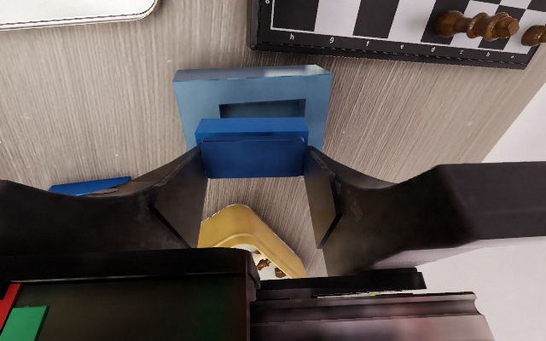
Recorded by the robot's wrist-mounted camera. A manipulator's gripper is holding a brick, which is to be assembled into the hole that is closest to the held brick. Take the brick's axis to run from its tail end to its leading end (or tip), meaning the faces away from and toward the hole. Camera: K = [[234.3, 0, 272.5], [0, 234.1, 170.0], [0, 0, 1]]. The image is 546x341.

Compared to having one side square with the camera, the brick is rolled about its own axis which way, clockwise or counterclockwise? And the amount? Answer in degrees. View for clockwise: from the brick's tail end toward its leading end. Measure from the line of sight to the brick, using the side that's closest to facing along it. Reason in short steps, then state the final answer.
Across its leading end, its midline runs from [205, 141] to [302, 139]
Square to the camera, that would run from [204, 137] to [301, 142]
So it's rolled about 5° counterclockwise
=> counterclockwise, 5°
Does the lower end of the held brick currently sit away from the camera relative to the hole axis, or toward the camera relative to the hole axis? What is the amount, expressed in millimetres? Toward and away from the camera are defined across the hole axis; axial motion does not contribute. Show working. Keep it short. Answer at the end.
Leading end at [254, 140], hole at [264, 122]
Gap along the axis ≈ 29.2 mm
Pushed straight in, it lands at [247, 123]
Its miss has a component of 6.2 px toward the camera
Scale that way ≈ 1.21 px/mm
Offset = 6.2 / 1.21 = 5.1 mm
=> toward, 5.1 mm
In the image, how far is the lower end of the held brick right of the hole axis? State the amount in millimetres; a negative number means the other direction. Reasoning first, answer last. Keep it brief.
Leading end at [254, 140], hole at [264, 122]
Gap along the axis ≈ 29.2 mm
Pushed straight in, it lands at [247, 123]
Its miss has a component of 15.2 px left
Scale that way ≈ 1.3 px/mm
Offset = 15.2 / 1.3 = 11.7 mm
=> -11.7
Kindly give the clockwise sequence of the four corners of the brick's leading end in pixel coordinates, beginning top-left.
[201, 118], [304, 117], [300, 159], [209, 161]
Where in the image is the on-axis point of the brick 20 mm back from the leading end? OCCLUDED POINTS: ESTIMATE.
[253, 156]
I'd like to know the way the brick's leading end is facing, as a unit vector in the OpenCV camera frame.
[-0.04, -0.59, 0.80]
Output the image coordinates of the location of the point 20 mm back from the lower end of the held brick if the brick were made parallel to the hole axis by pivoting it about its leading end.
[259, 155]
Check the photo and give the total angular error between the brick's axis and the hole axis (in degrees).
11°
